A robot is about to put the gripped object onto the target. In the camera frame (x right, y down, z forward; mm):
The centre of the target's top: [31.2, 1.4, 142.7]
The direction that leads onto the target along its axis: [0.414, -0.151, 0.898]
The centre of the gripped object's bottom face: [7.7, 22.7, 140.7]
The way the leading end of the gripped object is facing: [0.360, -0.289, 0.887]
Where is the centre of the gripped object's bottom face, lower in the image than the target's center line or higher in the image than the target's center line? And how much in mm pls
lower, 20.7 mm
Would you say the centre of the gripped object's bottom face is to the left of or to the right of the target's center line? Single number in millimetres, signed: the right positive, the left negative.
-19.1
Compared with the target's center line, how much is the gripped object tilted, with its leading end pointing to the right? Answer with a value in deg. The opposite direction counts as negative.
-3.1
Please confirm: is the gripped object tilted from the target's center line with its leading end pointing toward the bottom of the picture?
no
